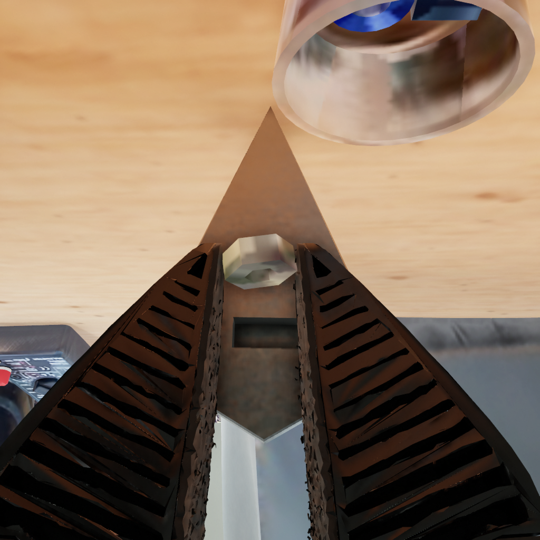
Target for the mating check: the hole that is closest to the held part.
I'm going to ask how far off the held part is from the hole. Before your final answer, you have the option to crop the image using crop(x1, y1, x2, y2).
crop(160, 220, 340, 400)
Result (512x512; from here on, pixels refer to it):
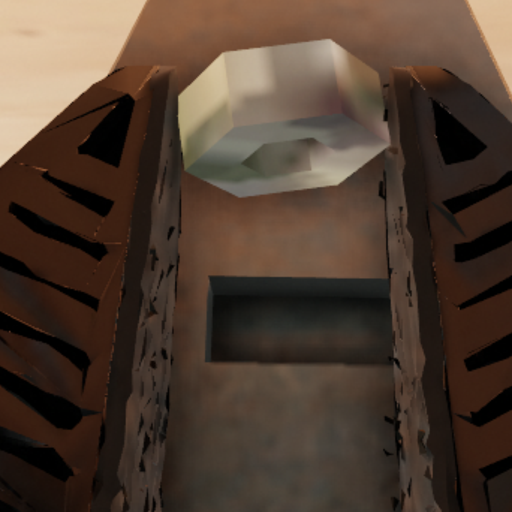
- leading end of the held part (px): (283, 156)
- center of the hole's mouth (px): (301, 320)
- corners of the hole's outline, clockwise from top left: (208, 275), (396, 278), (396, 365), (204, 362)
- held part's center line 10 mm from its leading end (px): (282, 91)
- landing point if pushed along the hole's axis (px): (289, 245)

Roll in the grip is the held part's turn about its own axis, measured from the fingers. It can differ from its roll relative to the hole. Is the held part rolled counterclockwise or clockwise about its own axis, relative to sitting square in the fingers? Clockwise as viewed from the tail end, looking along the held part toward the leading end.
counterclockwise

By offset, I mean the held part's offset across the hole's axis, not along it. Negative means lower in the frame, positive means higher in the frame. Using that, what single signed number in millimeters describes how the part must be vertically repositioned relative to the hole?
-6.0 mm

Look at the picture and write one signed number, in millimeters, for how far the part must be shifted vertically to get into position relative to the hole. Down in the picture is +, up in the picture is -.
+6.0 mm

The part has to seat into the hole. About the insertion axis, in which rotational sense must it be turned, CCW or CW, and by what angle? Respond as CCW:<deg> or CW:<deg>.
CW:9

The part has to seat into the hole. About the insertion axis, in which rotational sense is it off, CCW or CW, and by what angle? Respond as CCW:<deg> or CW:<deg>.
CCW:9

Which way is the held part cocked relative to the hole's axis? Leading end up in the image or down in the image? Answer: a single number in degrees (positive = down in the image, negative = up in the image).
6

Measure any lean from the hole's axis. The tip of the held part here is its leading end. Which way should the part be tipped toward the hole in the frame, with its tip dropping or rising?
rising
